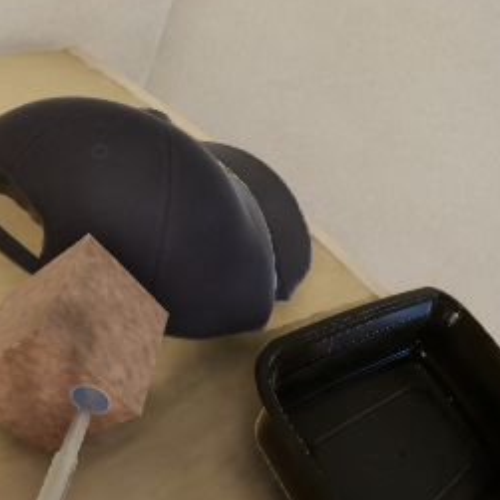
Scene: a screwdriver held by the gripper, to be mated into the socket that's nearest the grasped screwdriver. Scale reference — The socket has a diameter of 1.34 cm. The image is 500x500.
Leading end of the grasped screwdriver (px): (87, 403)
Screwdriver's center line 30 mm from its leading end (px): (58, 478)
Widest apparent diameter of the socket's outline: 38 px
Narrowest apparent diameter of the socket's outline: 23 px
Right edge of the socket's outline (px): (108, 406)
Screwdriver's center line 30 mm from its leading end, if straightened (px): (61, 473)

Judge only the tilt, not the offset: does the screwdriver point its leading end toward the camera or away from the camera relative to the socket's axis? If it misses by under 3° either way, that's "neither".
Toward

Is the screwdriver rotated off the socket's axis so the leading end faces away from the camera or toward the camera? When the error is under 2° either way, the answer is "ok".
Toward
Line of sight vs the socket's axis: 52°

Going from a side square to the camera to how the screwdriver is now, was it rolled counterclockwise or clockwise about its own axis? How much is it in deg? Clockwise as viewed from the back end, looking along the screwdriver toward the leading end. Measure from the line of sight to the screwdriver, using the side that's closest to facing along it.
Hard to tell from this view: probably between 44° clockwise and 9° clockwise. I'd look again from closer, or from another side.
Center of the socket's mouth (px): (90, 399)

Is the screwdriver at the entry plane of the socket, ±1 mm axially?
Yes

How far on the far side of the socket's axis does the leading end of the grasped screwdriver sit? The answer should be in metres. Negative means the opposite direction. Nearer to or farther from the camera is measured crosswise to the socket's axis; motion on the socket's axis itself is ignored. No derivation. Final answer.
0.0017
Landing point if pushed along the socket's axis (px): (88, 402)
